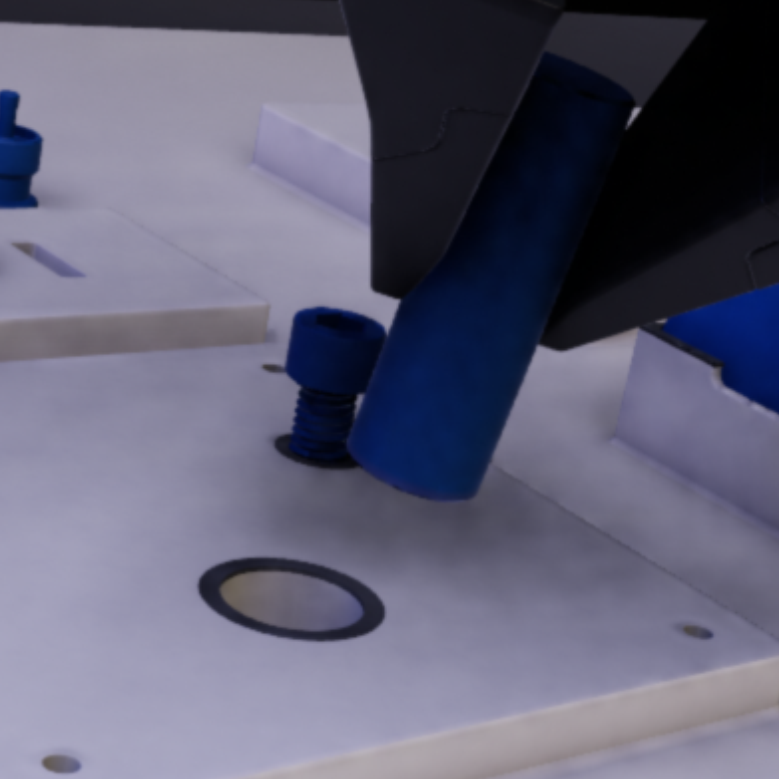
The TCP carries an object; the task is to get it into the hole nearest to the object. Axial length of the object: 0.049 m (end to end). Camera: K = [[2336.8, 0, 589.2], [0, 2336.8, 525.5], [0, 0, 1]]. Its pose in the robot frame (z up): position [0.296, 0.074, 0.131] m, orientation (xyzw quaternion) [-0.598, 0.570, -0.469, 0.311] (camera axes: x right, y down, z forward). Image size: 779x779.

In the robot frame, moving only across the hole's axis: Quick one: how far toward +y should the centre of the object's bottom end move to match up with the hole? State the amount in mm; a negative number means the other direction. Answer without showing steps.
10.7

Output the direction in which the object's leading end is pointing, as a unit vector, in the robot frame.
[0.00, 0.17, -0.99]

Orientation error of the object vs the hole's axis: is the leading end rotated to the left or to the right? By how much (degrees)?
10° left

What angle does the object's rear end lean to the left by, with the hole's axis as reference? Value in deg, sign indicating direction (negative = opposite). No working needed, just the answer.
-10

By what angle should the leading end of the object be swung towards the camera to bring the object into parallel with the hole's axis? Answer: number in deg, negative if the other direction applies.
-1

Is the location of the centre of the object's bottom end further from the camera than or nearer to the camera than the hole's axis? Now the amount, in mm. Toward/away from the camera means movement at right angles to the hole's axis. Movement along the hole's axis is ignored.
0.7 mm nearer

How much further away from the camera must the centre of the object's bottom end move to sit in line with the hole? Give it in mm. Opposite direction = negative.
0.7

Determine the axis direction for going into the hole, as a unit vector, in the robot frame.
[0.00, 0.00, -1.00]

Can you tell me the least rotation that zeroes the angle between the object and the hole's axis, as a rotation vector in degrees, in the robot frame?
[-10, 0, 0]

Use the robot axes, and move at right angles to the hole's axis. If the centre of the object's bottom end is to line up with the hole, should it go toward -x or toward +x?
+x

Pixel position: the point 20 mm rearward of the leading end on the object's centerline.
(472, 314)

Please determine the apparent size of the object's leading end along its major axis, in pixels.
141

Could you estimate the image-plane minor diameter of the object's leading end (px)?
48

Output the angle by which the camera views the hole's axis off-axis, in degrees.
65

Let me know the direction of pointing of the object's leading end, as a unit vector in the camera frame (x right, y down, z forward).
[-0.37, 0.87, 0.33]

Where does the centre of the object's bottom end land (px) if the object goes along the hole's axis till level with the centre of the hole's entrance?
(382, 616)
